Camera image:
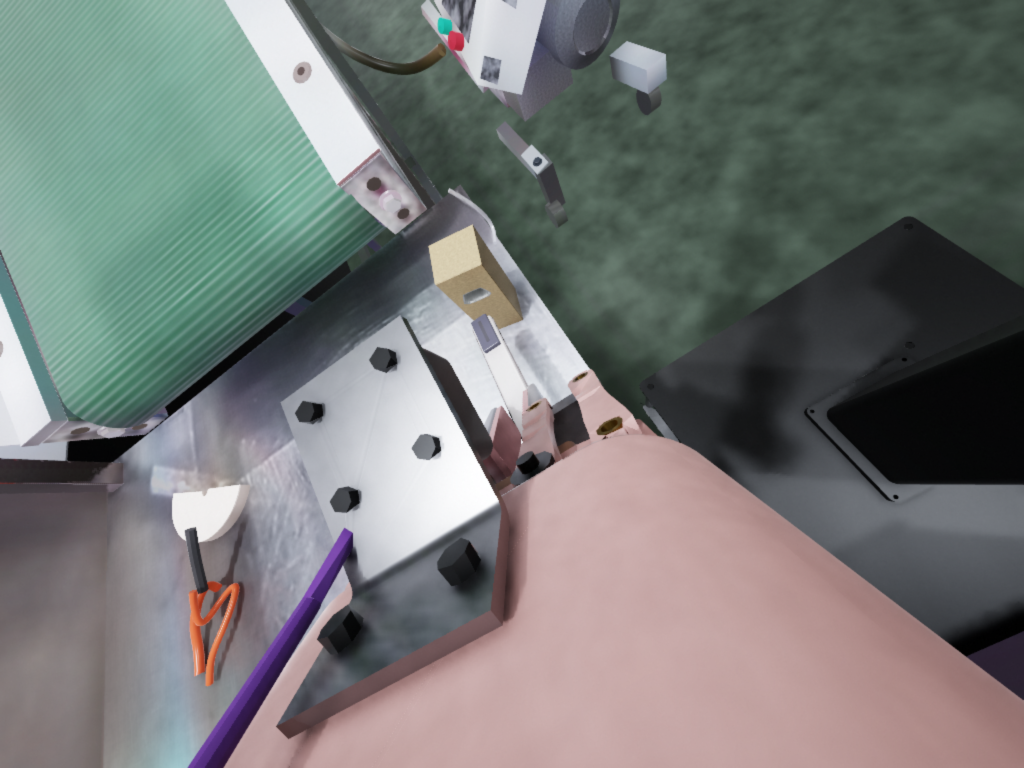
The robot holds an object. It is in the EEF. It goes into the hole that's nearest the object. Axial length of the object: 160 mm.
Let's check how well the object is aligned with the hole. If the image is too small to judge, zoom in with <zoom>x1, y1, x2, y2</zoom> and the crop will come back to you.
<zoom>380, 250, 550, 420</zoom>
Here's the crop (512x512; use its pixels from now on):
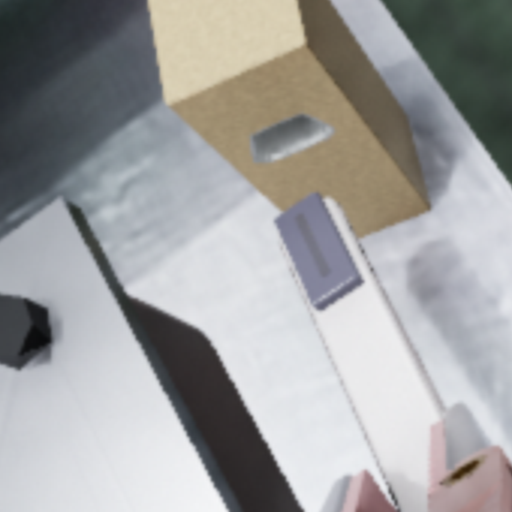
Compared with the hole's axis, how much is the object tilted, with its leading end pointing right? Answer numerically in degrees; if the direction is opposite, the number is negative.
-10
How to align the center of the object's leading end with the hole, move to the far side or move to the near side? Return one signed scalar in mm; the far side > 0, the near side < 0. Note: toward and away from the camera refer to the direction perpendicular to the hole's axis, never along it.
3
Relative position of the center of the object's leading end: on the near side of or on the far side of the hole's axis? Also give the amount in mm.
3 mm to the near side
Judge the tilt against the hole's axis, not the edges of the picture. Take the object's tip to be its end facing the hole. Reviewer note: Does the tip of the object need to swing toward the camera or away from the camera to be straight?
The tip needs to swing 14° toward the camera.
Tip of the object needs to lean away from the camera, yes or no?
No
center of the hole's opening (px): (287, 138)
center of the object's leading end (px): (302, 214)
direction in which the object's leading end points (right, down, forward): [-0.36, -0.76, 0.55]
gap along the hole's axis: 23 mm
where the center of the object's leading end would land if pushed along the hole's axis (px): (284, 130)
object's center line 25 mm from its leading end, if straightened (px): (322, 313)
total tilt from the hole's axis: 17°
